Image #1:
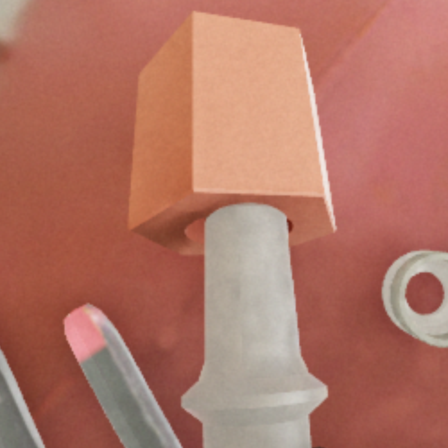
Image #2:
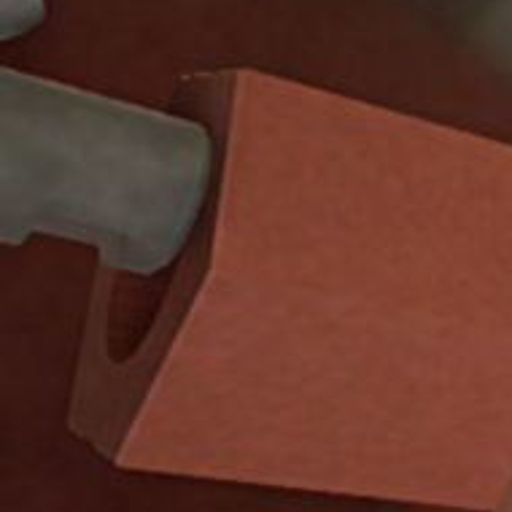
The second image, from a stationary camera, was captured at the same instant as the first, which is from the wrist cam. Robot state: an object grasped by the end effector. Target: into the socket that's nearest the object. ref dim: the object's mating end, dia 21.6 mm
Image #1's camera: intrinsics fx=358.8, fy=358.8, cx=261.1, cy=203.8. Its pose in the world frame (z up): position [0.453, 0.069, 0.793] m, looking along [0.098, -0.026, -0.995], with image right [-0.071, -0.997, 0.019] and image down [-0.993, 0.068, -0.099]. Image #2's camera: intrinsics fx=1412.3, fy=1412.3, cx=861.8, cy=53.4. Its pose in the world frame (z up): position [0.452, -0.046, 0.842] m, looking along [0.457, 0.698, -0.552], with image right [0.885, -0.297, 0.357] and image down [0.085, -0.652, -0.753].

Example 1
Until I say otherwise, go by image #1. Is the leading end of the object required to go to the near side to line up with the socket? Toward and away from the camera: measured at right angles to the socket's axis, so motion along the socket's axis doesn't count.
no
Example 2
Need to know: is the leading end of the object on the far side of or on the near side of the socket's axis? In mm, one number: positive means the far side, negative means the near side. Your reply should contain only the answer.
-10.6
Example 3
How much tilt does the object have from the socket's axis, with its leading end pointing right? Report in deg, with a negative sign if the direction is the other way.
0
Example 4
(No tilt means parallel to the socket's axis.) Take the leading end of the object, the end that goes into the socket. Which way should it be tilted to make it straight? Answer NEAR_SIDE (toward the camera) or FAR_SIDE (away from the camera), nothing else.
NEAR_SIDE
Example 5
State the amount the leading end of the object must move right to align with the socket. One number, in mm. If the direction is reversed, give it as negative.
-1.5
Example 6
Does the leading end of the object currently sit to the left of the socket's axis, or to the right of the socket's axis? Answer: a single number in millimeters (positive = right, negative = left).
1.5
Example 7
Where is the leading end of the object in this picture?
(245, 217)
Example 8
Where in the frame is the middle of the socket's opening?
(239, 231)
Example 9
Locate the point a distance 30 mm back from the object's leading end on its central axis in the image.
(254, 383)
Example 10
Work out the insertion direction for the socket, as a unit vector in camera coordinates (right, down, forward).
[-0.07, -0.92, 0.38]
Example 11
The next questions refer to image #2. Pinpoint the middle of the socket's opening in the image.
(149, 252)
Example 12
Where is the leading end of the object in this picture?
(181, 200)
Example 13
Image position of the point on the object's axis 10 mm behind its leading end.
(81, 175)
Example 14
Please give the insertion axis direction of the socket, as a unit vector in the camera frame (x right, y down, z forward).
[0.74, 0.30, 0.60]
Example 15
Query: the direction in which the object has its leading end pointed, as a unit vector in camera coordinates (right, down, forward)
[0.73, 0.32, 0.60]
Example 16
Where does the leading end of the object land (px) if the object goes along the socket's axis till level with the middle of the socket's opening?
(188, 202)
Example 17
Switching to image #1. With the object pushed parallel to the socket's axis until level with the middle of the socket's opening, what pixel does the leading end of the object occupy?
(245, 214)
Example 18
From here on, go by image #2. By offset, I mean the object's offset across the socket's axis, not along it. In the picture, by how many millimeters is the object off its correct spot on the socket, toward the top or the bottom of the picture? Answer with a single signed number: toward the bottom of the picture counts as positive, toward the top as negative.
-6.1 mm
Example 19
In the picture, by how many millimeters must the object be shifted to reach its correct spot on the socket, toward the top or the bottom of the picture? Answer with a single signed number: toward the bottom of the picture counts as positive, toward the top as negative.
+6.1 mm
